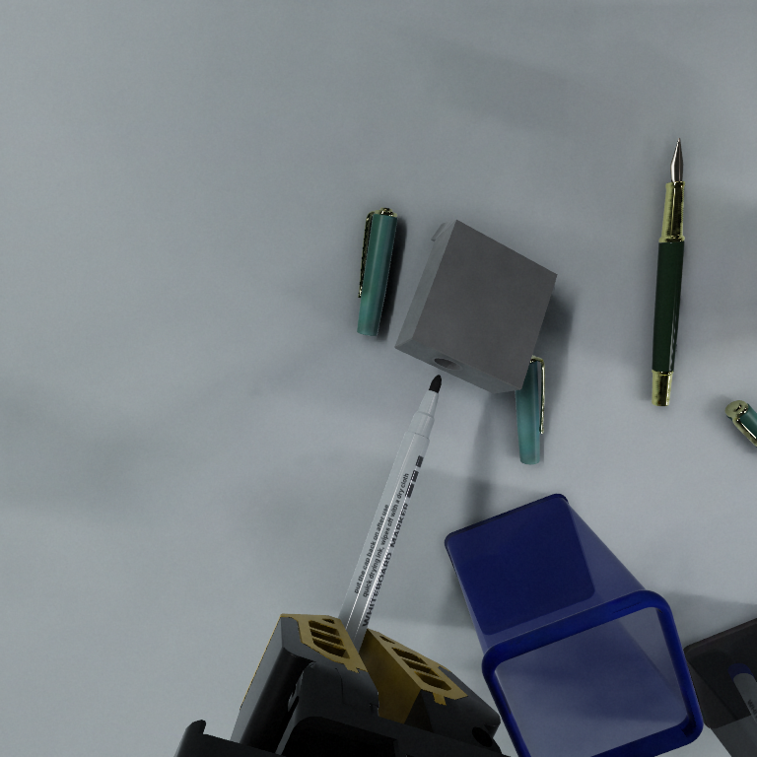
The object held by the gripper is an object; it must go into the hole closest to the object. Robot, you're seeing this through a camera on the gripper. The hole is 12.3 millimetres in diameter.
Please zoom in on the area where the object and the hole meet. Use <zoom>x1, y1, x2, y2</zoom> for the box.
<zoom>370, 330, 530, 490</zoom>
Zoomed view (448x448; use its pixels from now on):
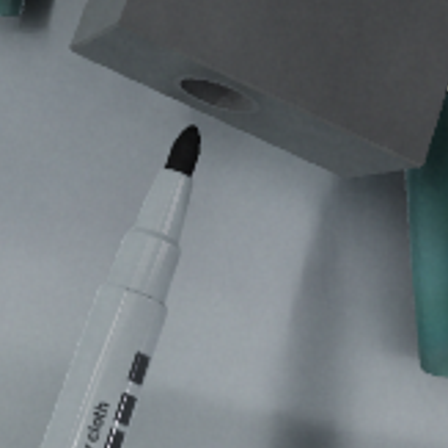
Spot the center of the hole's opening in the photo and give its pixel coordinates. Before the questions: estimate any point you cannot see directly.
(216, 95)
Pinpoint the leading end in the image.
(194, 126)
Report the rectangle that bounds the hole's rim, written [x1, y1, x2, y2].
[180, 78, 253, 111]
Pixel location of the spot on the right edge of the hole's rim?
(253, 107)
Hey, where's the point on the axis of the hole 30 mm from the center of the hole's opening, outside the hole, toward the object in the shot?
(155, 270)
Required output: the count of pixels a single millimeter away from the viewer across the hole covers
1.8
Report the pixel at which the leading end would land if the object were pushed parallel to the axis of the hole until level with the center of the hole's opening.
(206, 91)
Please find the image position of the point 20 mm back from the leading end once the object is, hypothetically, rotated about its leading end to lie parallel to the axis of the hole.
(152, 242)
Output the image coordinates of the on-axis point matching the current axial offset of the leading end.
(204, 129)
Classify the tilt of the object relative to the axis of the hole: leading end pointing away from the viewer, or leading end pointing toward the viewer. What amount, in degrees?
away, 1°
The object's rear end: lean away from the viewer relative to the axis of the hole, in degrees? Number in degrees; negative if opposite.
-1
